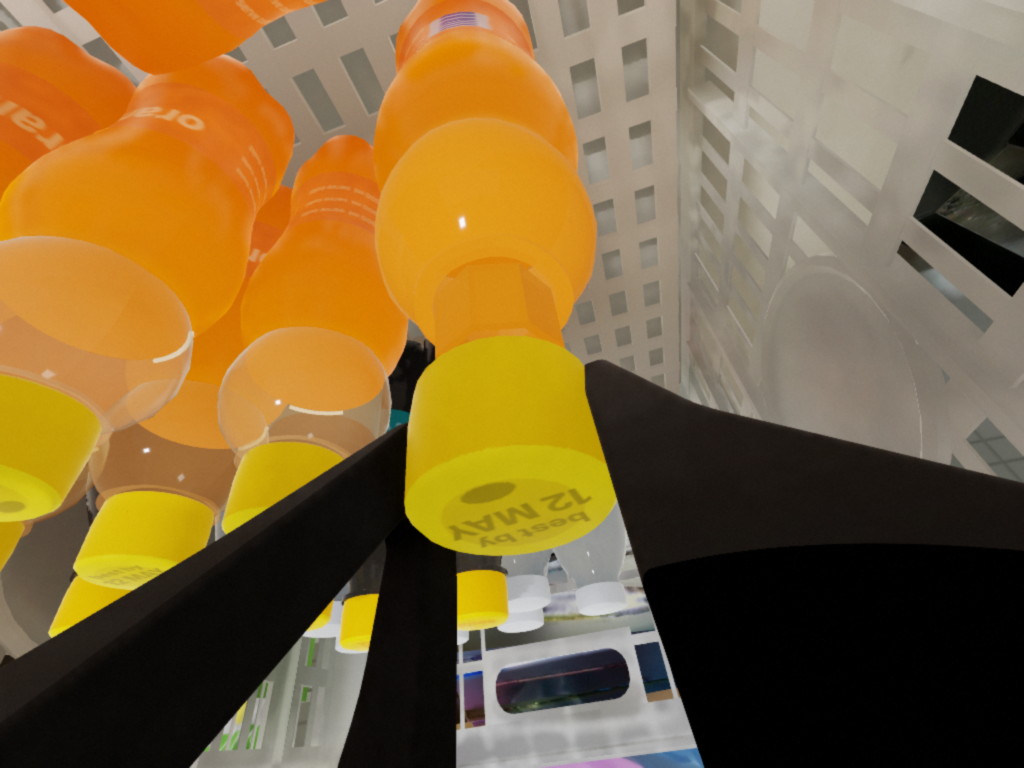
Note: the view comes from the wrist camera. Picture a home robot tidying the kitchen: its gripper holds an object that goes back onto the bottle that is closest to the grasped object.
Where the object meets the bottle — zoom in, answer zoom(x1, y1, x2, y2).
zoom(350, 270, 710, 630)
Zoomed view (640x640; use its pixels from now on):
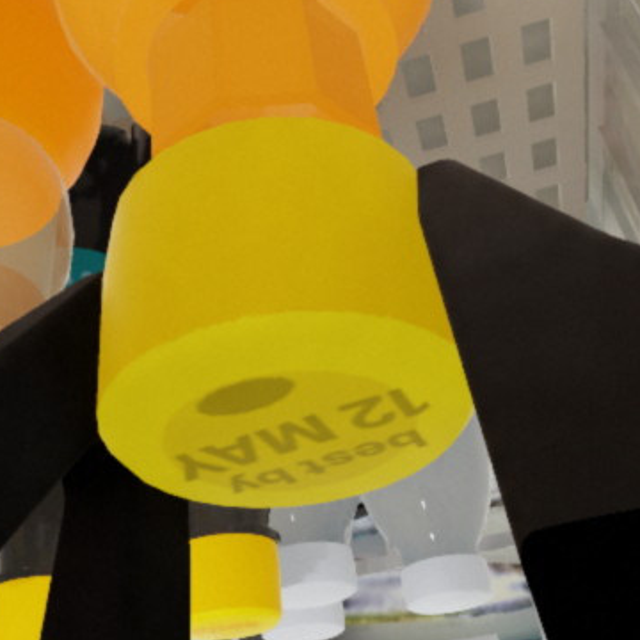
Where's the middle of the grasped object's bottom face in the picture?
(273, 235)
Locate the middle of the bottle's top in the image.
(267, 176)
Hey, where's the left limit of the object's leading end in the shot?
(115, 251)
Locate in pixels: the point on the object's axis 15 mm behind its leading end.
(287, 388)
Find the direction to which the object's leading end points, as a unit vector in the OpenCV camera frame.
[-0.08, -0.73, 0.67]
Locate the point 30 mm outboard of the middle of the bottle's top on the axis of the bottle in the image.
(303, 482)
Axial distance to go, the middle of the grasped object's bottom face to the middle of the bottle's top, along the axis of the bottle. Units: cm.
0.91 cm
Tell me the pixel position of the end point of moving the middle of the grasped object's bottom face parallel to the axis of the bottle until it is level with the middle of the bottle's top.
(264, 158)
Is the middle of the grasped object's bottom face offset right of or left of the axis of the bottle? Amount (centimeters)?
left, 0.01 cm
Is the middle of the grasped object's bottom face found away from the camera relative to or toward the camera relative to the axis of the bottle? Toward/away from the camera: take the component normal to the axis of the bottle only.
toward
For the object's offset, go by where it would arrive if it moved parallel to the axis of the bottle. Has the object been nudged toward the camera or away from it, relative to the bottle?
Toward it
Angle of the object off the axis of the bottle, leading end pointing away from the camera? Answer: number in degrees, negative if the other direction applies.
3
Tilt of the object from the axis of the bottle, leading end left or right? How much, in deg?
right, 1 degree
